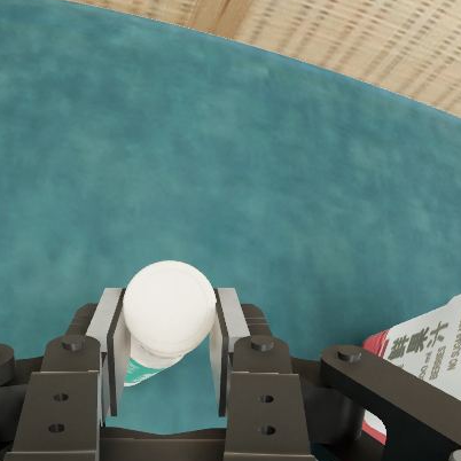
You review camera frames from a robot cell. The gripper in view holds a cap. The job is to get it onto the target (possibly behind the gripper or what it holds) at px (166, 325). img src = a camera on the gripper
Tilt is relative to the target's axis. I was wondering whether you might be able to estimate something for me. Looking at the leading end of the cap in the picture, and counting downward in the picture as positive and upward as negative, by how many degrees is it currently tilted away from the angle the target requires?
-7°

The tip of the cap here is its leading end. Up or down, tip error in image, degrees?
Up 7°

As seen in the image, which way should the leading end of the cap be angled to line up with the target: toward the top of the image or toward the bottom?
bottom

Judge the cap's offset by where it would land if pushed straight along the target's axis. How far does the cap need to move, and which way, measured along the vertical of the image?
1.8 mm toward the bottom

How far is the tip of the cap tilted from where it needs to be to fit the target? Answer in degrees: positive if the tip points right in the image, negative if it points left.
+14°
